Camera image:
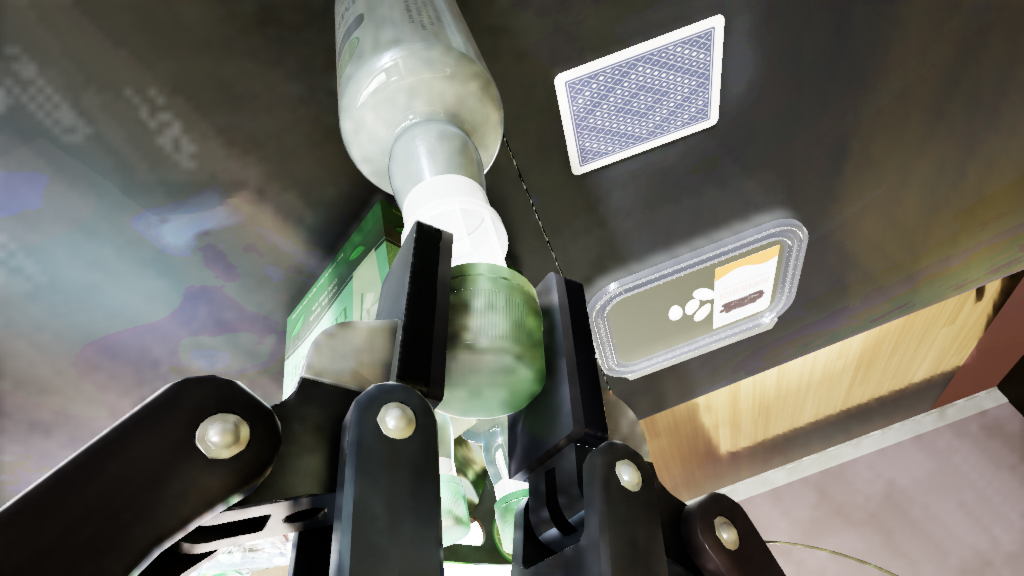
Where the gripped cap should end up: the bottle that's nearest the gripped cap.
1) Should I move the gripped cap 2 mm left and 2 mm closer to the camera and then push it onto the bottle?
No. Tilt the gripped cap's tail end 12 degrees right and 3 degrees farther from the camera, pivoting on its leading end. Then make that move, and slide it straight on.
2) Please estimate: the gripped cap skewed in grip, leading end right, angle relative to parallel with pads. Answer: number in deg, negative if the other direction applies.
1
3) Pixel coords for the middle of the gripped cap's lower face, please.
[479, 305]
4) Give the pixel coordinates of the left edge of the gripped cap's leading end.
[420, 312]
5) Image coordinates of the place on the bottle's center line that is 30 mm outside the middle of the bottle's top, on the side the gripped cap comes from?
[495, 404]
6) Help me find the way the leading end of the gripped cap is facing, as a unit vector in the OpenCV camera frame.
[-0.03, -0.71, 0.70]
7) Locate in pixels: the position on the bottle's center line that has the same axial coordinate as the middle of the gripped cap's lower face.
[469, 301]
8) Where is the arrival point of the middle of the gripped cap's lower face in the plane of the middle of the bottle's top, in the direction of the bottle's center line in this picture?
[474, 288]
